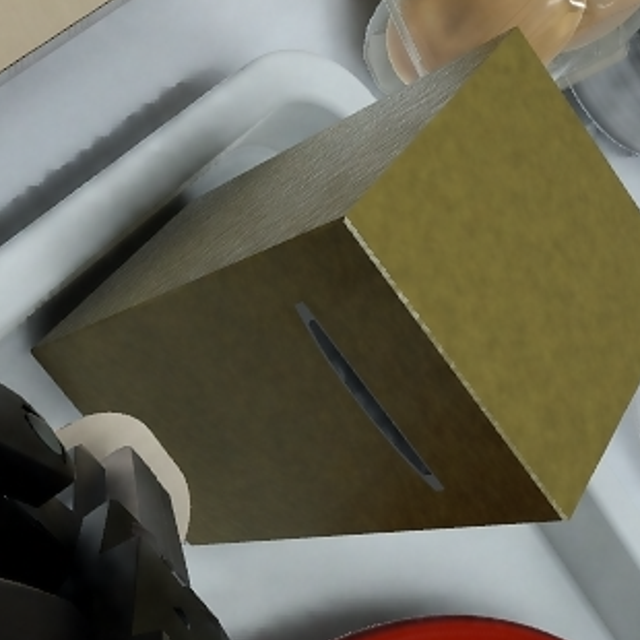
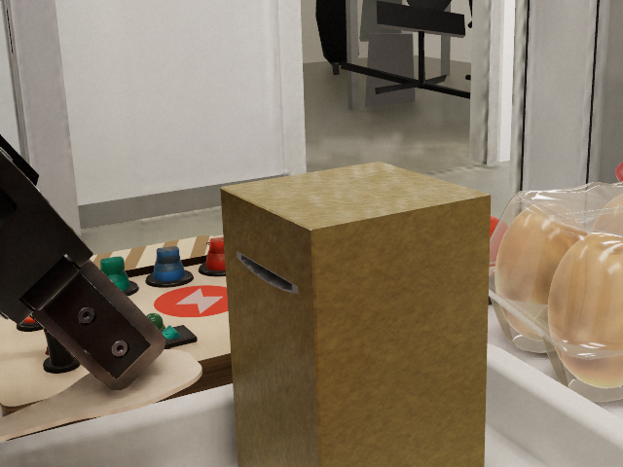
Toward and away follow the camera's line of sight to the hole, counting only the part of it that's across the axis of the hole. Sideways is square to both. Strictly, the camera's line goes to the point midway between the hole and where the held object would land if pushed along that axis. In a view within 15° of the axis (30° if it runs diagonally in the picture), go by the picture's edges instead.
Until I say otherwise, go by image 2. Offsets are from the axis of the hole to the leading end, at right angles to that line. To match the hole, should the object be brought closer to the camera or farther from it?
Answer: Closer
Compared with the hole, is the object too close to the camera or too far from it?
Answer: Too far
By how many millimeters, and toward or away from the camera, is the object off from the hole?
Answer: 21 mm away from the camera.
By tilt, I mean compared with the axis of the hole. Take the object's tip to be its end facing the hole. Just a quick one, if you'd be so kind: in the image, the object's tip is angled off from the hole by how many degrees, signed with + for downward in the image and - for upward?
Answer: -4°
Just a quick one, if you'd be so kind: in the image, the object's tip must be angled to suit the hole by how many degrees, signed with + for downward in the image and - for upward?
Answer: +4°
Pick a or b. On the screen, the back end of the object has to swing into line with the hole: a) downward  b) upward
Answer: b
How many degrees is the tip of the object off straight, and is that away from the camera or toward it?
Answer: 4°, toward the camera
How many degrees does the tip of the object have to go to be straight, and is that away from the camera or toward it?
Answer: 4°, away from the camera
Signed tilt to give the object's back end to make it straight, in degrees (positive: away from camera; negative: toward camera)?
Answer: -4°
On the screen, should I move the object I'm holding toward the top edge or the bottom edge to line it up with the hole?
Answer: top
